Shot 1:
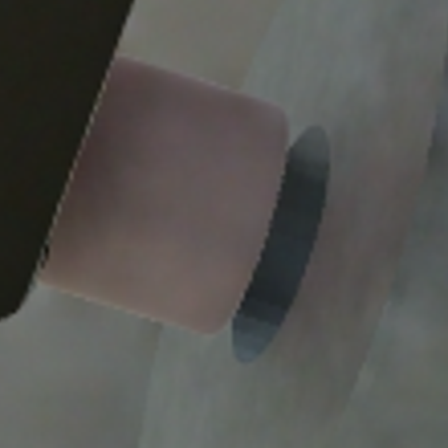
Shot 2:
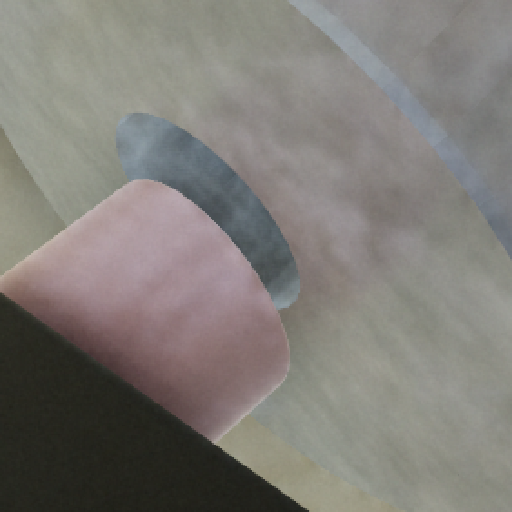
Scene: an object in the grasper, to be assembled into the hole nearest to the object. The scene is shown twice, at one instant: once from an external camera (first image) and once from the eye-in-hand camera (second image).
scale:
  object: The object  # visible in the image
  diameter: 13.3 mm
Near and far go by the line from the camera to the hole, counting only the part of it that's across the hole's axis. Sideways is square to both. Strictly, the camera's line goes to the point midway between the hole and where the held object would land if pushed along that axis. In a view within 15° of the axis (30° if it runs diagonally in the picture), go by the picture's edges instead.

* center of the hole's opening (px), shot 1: (279, 243)
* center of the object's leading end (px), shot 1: (252, 223)
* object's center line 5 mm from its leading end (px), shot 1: (165, 195)
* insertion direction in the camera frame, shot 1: [0.94, 0.31, 0.10]
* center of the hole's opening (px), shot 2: (202, 211)
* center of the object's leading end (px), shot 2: (207, 276)
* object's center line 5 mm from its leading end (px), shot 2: (139, 331)
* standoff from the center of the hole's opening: 2.5 mm
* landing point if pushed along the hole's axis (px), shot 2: (237, 246)
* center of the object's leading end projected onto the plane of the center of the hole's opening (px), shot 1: (294, 237)
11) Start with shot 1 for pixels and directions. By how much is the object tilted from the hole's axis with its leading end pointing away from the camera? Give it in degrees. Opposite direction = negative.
-5
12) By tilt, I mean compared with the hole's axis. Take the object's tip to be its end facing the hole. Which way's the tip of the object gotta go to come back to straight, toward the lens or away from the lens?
Away
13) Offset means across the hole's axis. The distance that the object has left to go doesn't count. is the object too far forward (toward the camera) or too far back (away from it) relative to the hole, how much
too far forward, 2.6 mm
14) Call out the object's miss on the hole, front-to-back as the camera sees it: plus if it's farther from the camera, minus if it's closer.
-2.6 mm
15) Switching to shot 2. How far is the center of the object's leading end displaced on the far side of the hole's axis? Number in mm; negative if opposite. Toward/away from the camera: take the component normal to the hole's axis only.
-0.1
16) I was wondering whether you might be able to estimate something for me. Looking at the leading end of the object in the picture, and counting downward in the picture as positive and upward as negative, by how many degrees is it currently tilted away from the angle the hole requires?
+5°
